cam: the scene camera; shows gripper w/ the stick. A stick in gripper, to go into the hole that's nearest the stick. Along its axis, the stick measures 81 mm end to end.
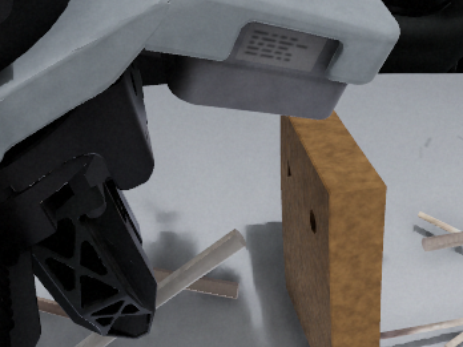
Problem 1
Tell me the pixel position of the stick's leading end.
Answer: (240, 238)
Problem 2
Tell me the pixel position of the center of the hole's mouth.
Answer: (312, 222)
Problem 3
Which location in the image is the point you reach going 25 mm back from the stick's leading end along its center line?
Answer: (179, 279)
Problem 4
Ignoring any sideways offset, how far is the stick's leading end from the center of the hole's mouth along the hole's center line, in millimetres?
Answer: 24 mm
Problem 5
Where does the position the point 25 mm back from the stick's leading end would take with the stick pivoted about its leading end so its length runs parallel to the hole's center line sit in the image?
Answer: (164, 252)
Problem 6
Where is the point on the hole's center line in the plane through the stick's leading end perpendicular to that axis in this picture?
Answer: (240, 234)
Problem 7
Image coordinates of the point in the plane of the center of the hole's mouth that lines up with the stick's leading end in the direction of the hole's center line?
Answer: (312, 225)
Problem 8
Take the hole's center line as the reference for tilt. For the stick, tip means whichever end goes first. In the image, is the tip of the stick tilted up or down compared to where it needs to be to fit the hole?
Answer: up
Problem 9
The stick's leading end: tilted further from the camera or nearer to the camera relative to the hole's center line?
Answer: nearer
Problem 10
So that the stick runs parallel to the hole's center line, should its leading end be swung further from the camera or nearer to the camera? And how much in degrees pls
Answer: further, 20.2°
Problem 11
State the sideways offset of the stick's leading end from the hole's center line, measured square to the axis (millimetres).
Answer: 2 mm
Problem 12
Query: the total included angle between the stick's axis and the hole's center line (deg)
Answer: 29.5°
